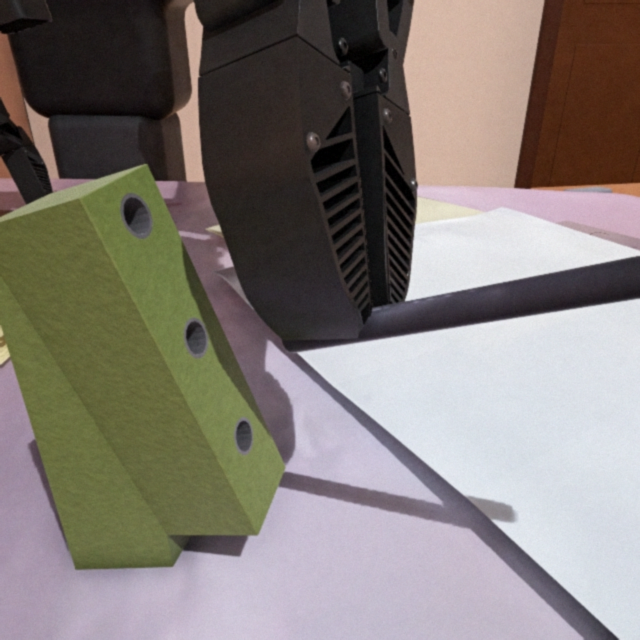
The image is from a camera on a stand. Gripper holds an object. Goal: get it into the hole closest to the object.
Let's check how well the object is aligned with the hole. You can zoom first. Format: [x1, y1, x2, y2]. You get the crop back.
[110, 200, 420, 510]
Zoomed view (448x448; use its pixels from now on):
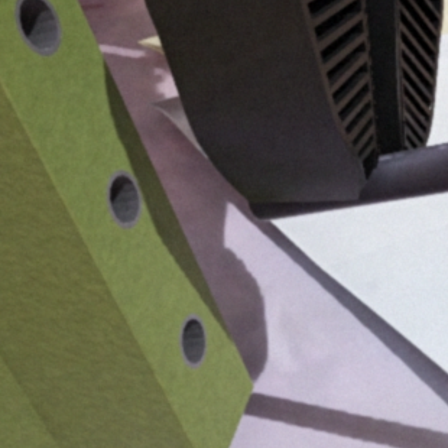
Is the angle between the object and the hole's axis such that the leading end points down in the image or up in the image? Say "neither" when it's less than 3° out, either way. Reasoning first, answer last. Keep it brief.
Leading end at [257, 200]
30 mm back along its center line: [401, 175]
If it were straight, that would be at [413, 178]
The difference has a component of 4.9 px up in the image
At about 5.88 px/mm, that's 4.9 / 5.88 = 0.8 mm
Its back end leans asin(0.8 / 30) = 2° that way, so its leading end points down in the image
Final answer: neither
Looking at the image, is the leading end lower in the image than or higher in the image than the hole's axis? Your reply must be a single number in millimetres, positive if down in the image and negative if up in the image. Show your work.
Leading end at [257, 200], hole at [124, 199]
Gap along the axis ≈ 24.0 mm
Pushed straight in, it lands at [149, 216]
Its miss has a component of 20.8 px down in the image
Scale that way ≈ 5.14 px/mm
Offset = 20.8 / 5.14 = 4.0 mm
Final answer: 4.0
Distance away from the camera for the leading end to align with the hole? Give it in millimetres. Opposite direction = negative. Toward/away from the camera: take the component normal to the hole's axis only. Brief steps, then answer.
Leading end at [257, 200], hole at [124, 199]
Gap along the axis ≈ 24.0 mm
Pushed straight in, it lands at [149, 216]
Its miss has a component of 22.0 px away from the camera
Scale that way ≈ 2.93 px/mm
Offset = 22.0 / 2.93 = 7.5 mm
Final answer: -7.5
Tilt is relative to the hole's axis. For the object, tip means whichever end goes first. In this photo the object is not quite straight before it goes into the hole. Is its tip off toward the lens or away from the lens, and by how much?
Away from the lens, 11°
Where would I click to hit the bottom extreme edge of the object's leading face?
[261, 221]
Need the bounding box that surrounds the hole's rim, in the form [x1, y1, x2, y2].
[110, 175, 138, 223]
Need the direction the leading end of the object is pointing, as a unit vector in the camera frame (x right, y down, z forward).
[-0.83, 0.16, 0.54]
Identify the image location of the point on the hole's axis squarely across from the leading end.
[237, 181]
